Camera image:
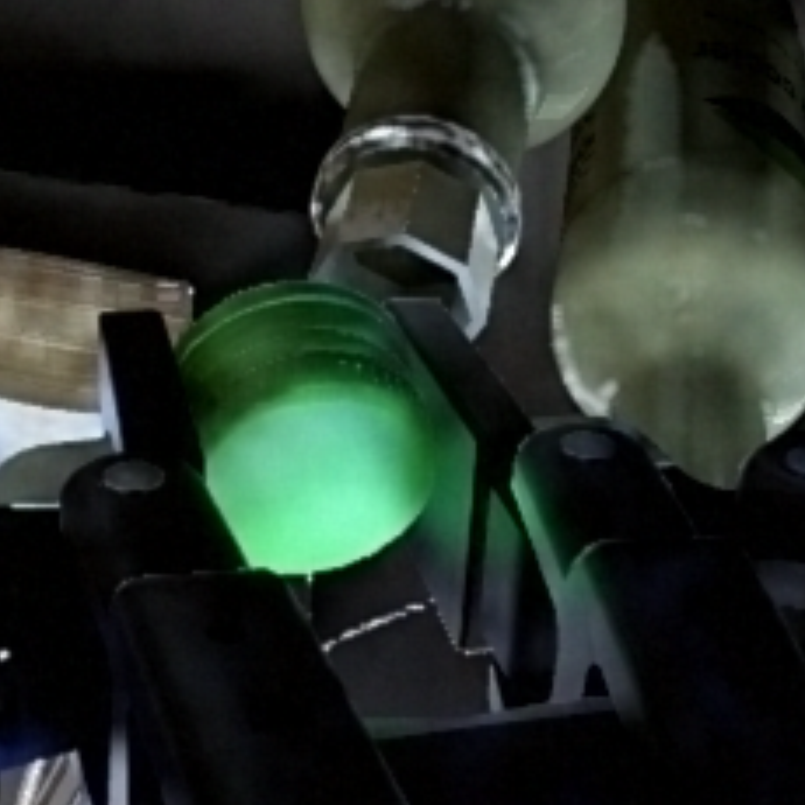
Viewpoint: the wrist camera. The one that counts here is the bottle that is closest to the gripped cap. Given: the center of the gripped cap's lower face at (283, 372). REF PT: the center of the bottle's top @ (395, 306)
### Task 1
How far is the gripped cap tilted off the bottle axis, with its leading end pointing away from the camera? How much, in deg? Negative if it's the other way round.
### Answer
6.1
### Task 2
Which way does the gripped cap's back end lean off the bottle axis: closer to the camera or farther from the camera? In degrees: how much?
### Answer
6.1° closer
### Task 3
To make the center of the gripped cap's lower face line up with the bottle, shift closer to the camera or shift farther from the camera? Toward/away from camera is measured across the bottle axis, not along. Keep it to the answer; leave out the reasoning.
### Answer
farther
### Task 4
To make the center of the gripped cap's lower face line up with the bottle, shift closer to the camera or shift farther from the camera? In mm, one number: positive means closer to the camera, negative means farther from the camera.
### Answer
-3.4
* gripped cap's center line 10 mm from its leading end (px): (300, 438)
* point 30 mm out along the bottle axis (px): (346, 500)
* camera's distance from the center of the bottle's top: 18.0 cm
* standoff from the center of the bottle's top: 18.5 mm
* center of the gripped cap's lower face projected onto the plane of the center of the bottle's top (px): (318, 260)
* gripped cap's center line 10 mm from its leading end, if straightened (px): (262, 440)
